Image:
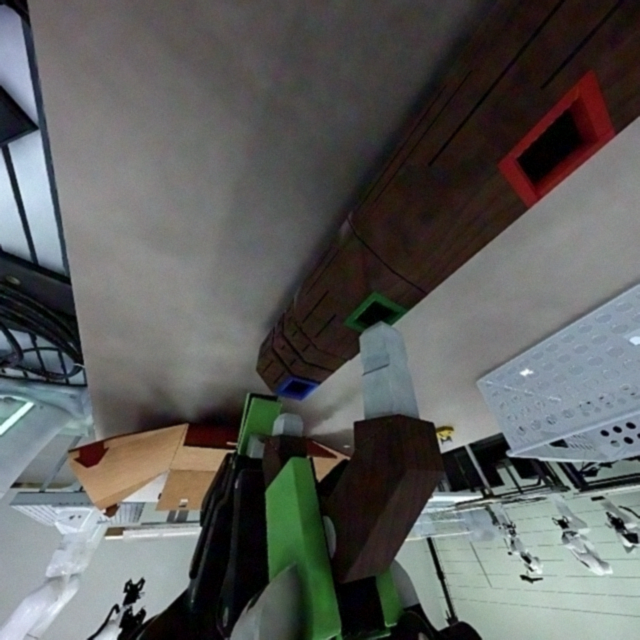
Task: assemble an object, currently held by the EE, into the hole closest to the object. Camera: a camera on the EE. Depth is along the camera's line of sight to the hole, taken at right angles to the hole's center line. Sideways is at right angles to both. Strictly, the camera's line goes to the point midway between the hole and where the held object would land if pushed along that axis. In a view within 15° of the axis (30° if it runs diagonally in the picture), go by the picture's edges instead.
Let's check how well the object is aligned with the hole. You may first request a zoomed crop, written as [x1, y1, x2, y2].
[290, 260, 500, 470]
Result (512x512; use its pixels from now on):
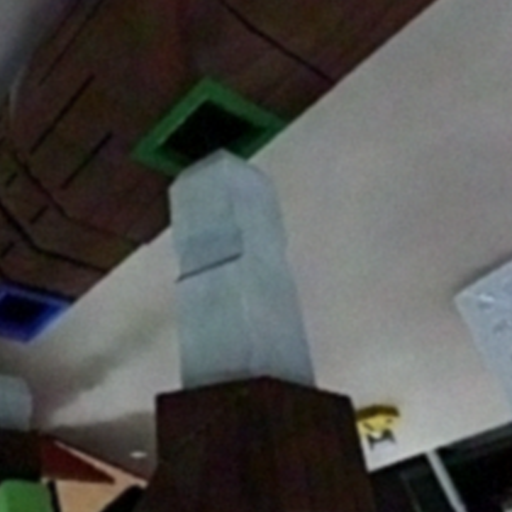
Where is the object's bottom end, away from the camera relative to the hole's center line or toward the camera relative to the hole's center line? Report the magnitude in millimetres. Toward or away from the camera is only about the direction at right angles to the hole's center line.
toward, 4.0 mm
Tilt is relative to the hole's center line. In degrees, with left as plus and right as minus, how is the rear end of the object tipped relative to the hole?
+11°
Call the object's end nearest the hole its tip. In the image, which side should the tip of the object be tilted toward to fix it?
Left
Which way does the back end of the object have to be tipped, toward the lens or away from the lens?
Toward the lens
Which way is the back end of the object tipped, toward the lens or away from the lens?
Away from the lens
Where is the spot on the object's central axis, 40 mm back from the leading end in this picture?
x=255, y=449
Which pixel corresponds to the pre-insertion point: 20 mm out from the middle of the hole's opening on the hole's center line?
x=241, y=228
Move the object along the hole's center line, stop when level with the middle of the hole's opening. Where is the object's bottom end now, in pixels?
x=203, y=126
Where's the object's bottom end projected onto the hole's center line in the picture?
x=224, y=182
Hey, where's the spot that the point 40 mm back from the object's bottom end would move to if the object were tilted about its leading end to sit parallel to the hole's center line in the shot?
x=320, y=433
